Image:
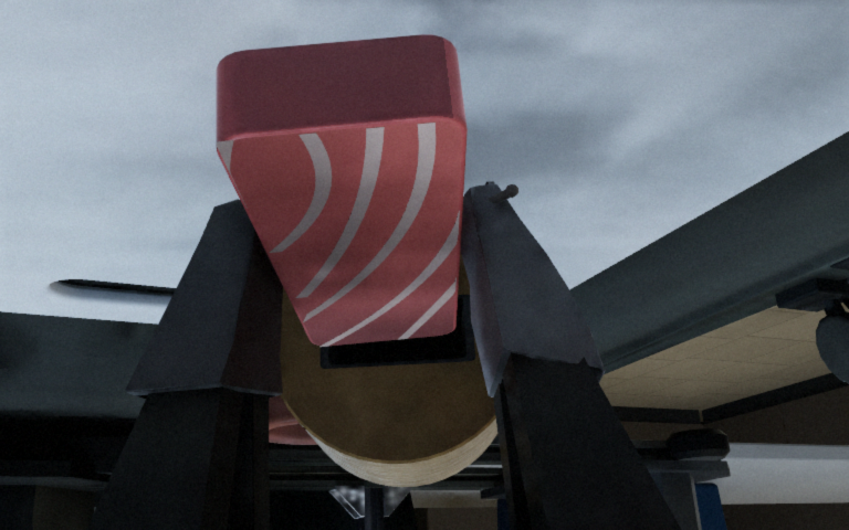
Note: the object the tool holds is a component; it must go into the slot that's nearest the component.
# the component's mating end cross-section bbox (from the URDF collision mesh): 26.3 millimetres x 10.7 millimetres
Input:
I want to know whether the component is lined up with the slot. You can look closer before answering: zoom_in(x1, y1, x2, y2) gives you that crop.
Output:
zoom_in(150, 0, 640, 490)
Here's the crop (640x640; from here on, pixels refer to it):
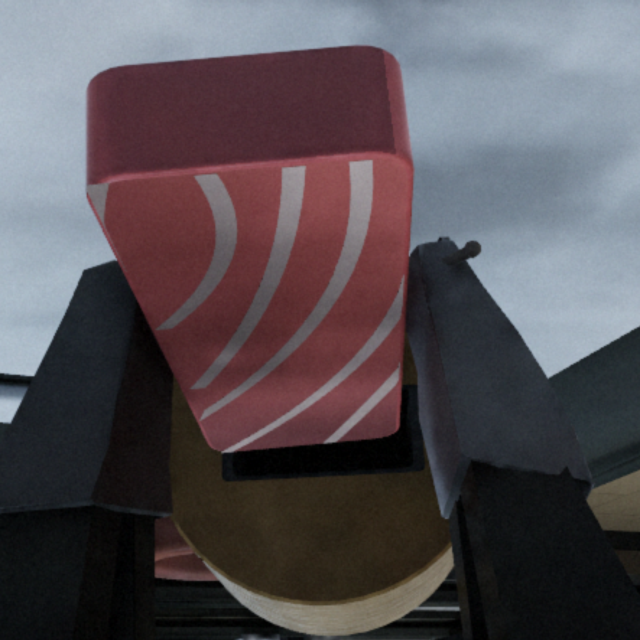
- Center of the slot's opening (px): x=321, y=432
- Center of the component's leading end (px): x=303, y=410
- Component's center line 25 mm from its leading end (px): x=290, y=344
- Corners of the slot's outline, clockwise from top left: x=232, y=398, x=408, y=389, x=413, y=467, x=232, y=476
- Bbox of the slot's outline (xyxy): [232, 389, 413, 476]
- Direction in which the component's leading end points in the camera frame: [0.02, 0.37, 0.93]
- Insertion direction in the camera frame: [0.02, 0.36, 0.93]
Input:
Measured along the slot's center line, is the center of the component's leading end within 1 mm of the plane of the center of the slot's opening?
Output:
No
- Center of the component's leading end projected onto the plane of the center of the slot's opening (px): x=312, y=451
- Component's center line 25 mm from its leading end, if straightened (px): x=289, y=348
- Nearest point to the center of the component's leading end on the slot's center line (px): x=314, y=389
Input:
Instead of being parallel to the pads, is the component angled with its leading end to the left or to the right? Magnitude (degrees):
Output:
Right, 1°
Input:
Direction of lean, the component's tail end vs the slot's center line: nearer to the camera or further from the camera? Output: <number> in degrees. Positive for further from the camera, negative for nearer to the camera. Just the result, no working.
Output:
1
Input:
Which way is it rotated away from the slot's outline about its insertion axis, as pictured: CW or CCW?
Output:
CCW
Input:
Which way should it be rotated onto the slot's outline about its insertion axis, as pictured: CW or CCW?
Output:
CW
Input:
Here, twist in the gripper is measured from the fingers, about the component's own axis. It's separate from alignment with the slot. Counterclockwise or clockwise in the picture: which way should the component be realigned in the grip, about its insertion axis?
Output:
clockwise
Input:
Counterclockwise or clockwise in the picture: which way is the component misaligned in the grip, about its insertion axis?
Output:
counterclockwise
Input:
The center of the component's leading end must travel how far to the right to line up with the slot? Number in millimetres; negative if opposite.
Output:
2.1
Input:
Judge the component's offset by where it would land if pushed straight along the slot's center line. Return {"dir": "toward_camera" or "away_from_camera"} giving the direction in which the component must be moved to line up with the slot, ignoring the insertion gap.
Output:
{"dir": "away_from_camera"}
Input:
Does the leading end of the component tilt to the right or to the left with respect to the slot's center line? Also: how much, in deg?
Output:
0°
